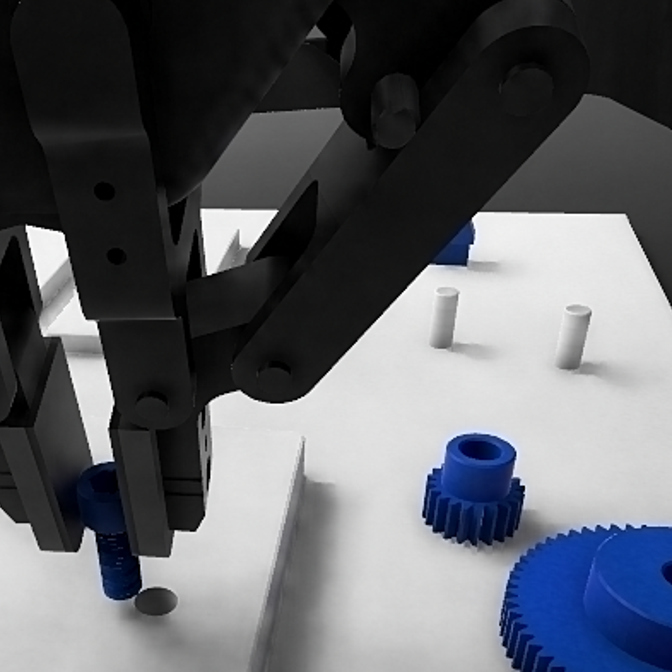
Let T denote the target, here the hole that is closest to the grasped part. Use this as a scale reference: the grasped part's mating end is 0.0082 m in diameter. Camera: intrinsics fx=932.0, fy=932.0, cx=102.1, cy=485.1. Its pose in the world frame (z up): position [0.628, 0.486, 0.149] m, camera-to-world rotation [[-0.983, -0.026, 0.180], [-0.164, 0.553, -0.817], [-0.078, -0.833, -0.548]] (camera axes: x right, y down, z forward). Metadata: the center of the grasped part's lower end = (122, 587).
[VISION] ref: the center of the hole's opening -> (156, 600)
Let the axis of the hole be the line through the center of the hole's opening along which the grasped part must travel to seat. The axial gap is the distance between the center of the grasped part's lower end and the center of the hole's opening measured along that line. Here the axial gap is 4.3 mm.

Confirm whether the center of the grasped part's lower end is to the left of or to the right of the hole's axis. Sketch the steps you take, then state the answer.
Lower end at (122, 587), hole at (156, 600)
Gap along the axis ≈ 4.3 mm
Pushed straight in, it lands at (124, 603)
Its miss has a component of 32.1 px to the left
Scale that way ≈ 4.75 px/mm
Offset = 32.1 / 4.75 = 6.8 mm
=> left
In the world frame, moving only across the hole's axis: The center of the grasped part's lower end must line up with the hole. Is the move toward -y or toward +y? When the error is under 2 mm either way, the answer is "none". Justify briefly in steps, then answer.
Move to the right ≈ 6.8 mm, along [-0.98, -0.18, 0.00]
Move away from the viewer ≈ 0.0 mm, along [0.18, -0.98, 0.00]
y: 6.8 × -0.18 + 0.0 × -0.98 = -1.2 mm
=> none
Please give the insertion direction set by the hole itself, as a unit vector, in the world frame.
[0.00, 0.00, -1.00]
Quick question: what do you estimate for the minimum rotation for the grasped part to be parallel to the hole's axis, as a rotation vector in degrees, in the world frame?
[5, -1, 0]
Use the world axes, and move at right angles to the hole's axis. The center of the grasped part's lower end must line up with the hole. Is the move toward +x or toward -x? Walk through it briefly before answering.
Move to the right ≈ 6.8 mm, along [-0.98, -0.18, 0.00]
Move away from the viewer ≈ 0.0 mm, along [0.18, -0.98, 0.00]
x: 6.8 × -0.98 + 0.0 × 0.18 = -6.7 mm
=> -x
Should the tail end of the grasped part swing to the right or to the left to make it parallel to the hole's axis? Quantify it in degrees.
2° right
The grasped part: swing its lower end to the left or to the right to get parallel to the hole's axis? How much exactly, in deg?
2° left
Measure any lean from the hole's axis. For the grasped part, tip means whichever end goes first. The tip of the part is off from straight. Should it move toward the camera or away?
toward
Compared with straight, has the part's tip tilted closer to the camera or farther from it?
Farther from the camera.
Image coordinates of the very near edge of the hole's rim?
(157, 615)
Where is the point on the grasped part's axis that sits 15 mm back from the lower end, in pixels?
(115, 533)
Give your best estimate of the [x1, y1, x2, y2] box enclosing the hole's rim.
[135, 586, 177, 615]
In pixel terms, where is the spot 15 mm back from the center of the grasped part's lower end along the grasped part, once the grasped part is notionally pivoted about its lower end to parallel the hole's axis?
(117, 529)
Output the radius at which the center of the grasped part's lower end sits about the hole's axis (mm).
6.8
